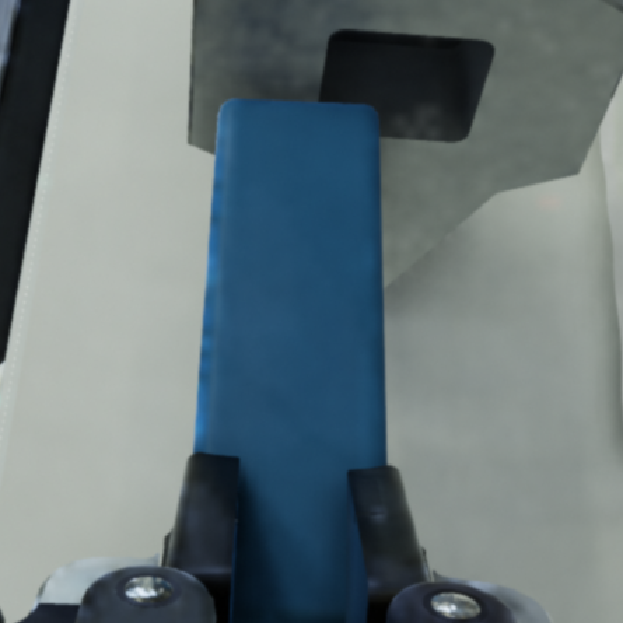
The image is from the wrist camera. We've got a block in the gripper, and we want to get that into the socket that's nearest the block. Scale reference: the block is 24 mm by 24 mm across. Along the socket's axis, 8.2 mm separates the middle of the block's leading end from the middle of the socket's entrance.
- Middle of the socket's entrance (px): (401, 88)
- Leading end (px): (296, 143)
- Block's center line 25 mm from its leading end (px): (292, 281)
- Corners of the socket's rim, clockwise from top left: (330, 27), (498, 41), (465, 143), (313, 131)
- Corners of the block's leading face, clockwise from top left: (220, 92), (378, 98), (365, 190), (221, 184)
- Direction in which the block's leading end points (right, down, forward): [0.04, -0.78, 0.62]
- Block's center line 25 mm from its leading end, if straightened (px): (291, 281)
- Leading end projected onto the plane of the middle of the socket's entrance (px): (298, 102)

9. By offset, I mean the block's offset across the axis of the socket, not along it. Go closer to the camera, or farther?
Closer.

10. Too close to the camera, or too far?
Too far.

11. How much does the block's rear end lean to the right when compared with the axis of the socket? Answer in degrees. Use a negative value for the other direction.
0

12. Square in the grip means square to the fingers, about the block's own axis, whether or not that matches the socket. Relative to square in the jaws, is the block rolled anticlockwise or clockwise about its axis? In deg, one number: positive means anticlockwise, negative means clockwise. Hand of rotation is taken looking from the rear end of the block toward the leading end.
1

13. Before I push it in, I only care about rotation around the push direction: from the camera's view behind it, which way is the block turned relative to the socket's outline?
Counterclockwise

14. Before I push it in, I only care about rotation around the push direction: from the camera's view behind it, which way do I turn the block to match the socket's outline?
Clockwise
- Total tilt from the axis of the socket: 0°
